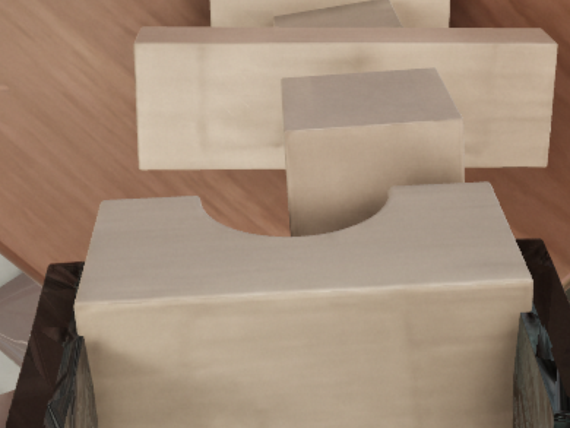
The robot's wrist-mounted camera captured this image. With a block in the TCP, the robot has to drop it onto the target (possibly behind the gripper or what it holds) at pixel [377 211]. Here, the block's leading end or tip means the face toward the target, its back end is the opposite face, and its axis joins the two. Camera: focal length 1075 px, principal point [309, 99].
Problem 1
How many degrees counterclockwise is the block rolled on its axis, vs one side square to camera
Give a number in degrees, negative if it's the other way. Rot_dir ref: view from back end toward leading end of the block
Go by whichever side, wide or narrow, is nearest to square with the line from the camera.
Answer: -2

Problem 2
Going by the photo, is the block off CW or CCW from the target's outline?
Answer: It's off 2° CW.

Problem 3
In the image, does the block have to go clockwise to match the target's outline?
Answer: No.

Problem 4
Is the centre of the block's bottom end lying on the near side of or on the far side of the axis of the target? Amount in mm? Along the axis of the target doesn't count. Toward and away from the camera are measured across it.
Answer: 5.8 mm to the far side

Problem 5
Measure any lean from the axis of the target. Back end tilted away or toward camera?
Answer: away
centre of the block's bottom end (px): [299, 268]
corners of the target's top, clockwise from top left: [281, 130], [466, 117], [468, 287], [293, 300]
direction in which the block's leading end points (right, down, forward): [-0.05, -0.41, 0.91]
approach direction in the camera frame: [-0.04, -0.31, 0.95]
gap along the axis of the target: 4.3 mm
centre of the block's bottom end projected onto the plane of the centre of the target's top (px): [298, 256]
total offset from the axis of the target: 15.2 mm
